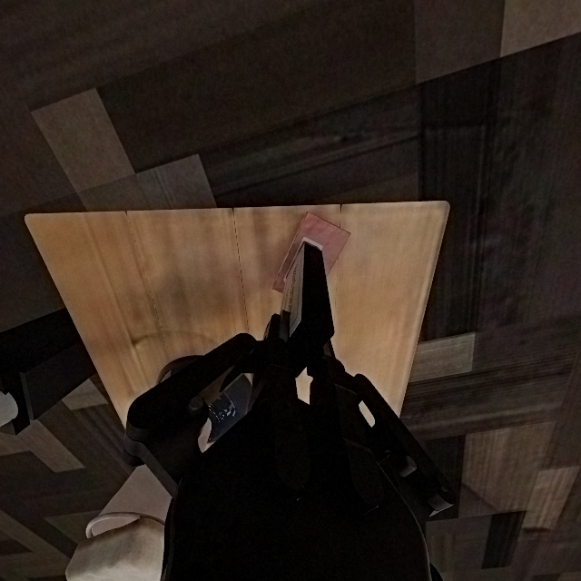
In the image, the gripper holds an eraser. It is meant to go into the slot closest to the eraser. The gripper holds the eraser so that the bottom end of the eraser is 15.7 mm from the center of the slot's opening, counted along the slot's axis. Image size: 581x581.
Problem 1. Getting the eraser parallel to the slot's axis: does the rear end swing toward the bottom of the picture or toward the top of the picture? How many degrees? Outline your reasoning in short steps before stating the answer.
Leading end at x=303, y=265
50 mm back along its center line: x=301, y=286
If it were straight, that would be at x=305, y=276
The difference has a component of 10.6 px toward the bottom of the picture
At about 0.92 px/mm, that's 10.6 / 0.92 = 11.5 mm
Its rear end leans asin(11.5 / 50) = 13° that way, so its leading end points toward the top of the picture
So: 13° up

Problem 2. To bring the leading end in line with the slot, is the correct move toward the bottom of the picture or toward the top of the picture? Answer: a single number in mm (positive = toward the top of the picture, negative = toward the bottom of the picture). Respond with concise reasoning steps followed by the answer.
Leading end at x=303, y=265, slot at x=302, y=264
Gap along the axis ≈ 15.7 mm
Pushed straight in, it lands at x=302, y=263
Its miss has a component of 1.2 px toward the top of the picture
Scale that way ≈ 0.74 px/mm
Offset = 1.2 / 0.74 = 1.6 mm
So: -1.6

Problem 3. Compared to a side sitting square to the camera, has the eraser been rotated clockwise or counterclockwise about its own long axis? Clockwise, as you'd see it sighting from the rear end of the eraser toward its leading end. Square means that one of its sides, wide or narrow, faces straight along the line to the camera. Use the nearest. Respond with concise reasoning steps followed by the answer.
Across its leading end, its midline runs from x=294, y=261 to x=311, y=269
Square to the camera, that would run from x=293, y=265 to x=312, y=266
So it's rolled about 24° clockwise
So: clockwise

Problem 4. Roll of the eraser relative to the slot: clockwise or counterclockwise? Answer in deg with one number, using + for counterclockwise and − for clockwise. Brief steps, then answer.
Across its leading end, its midline runs from x=294, y=261 to x=311, y=269
Matched to the slot, that would run from x=294, y=261 to x=311, y=269
So it's rolled about 0°
So: 0

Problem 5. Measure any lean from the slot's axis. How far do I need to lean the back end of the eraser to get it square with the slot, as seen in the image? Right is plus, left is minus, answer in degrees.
4°

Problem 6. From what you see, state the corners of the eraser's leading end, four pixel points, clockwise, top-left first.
x=304, y=242, x=322, y=250, x=301, y=286, x=285, y=279

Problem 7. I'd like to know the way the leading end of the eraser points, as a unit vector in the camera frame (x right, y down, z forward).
[0.08, -0.55, 0.83]

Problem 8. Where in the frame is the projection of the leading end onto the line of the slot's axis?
x=303, y=266
